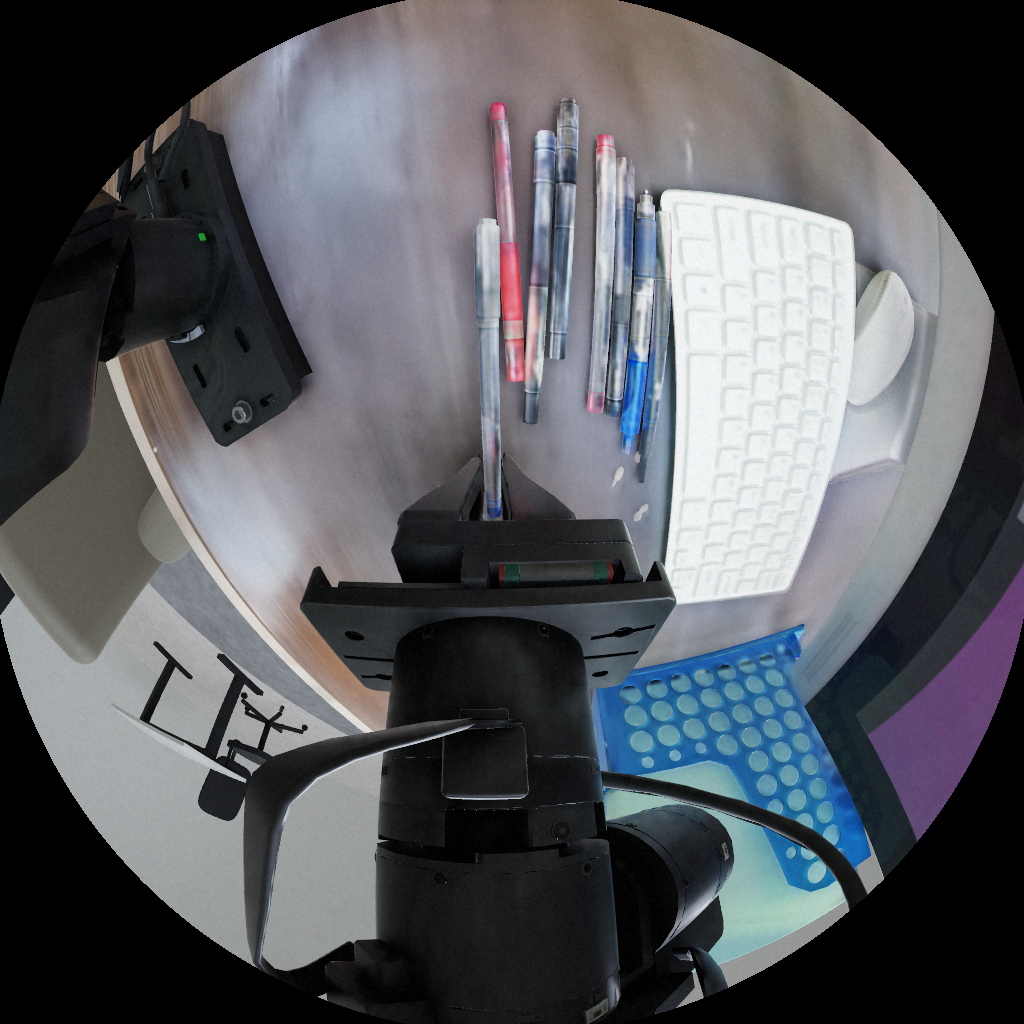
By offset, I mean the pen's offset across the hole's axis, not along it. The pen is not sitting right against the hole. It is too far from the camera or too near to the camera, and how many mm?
Too near to the camera, by 3.2 mm.

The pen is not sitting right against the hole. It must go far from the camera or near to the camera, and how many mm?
Far from the camera, by 3.2 mm.

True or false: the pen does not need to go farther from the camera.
False

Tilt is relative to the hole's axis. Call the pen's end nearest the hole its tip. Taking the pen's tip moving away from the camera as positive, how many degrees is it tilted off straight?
2°

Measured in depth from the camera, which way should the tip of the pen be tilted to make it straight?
Toward the camera

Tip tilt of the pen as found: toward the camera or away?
As found, the tip is tilted 2° away from the camera.

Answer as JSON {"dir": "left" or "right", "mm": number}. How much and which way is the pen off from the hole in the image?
{"dir": "right", "mm": 1.7}
